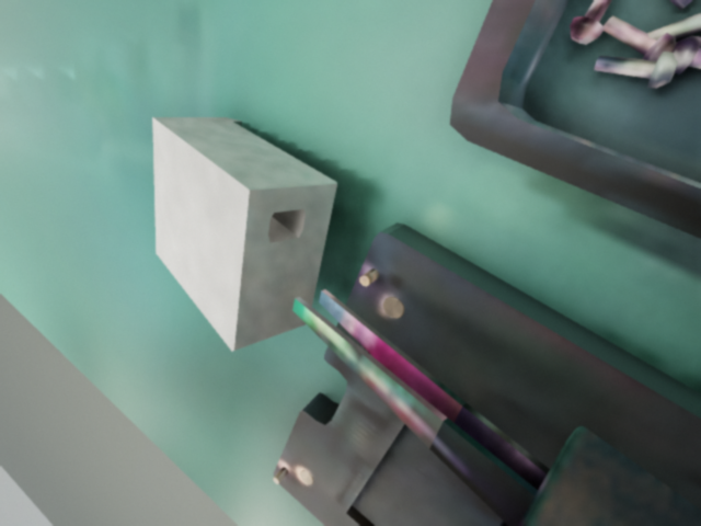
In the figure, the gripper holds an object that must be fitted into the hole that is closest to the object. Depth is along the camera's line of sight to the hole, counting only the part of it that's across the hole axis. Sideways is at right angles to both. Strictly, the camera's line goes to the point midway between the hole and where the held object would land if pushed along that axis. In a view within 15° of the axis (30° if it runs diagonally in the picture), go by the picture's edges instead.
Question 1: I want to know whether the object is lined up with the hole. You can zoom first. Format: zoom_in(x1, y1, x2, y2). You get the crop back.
zoom_in(190, 80, 470, 360)
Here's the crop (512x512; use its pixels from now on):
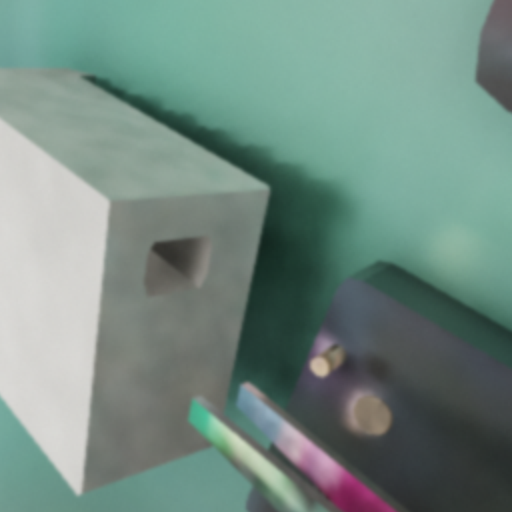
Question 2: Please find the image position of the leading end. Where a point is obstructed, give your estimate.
(218, 400)
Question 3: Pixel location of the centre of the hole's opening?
(178, 266)
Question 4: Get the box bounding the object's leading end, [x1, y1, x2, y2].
[188, 380, 247, 420]
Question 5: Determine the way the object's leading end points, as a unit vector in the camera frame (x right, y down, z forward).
[-0.66, -0.49, 0.57]
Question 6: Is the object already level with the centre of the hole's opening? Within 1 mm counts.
No
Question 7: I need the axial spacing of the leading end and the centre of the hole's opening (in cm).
1.51 cm
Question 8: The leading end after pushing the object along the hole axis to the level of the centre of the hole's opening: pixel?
(149, 337)
